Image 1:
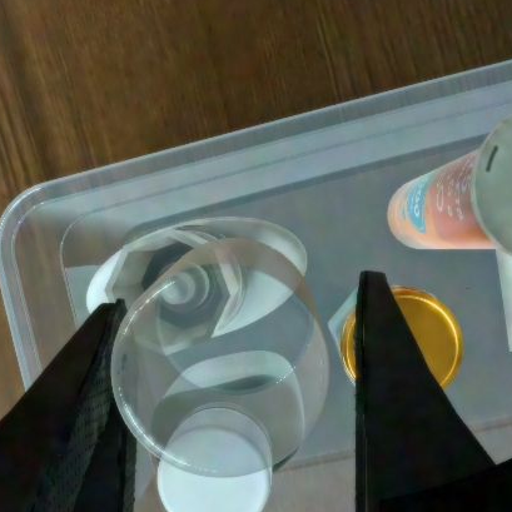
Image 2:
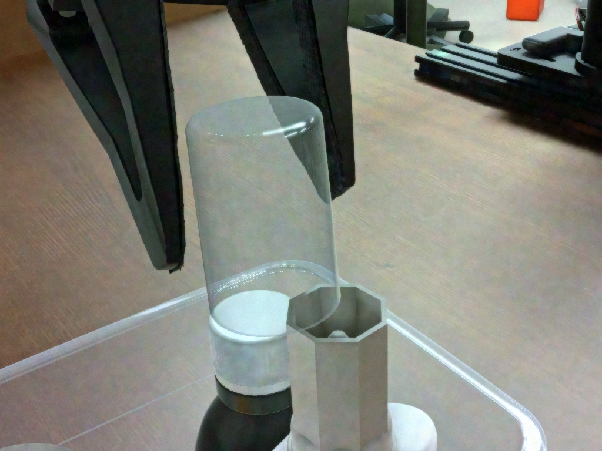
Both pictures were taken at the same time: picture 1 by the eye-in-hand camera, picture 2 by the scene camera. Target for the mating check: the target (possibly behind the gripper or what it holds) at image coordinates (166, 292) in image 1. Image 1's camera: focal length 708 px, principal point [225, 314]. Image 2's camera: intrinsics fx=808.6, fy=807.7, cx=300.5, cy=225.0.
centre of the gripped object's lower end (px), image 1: [234, 317]
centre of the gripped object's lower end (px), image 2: [275, 300]
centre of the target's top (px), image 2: [337, 311]
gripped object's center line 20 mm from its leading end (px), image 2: [266, 225]
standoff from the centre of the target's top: 4.6 mm
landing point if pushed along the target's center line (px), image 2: [276, 315]
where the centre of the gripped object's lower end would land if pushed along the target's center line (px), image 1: [235, 315]

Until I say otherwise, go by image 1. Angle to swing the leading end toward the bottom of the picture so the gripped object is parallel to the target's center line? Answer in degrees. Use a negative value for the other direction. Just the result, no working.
4.0

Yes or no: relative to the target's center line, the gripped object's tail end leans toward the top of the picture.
no

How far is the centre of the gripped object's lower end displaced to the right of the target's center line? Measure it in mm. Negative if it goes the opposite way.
14.1

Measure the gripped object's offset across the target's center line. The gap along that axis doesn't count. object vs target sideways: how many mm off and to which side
14.1 mm, right

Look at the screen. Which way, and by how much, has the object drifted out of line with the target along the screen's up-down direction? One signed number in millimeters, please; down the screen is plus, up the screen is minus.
+4.6 mm

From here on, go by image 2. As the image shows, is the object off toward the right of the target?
No

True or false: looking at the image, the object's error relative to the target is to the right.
False
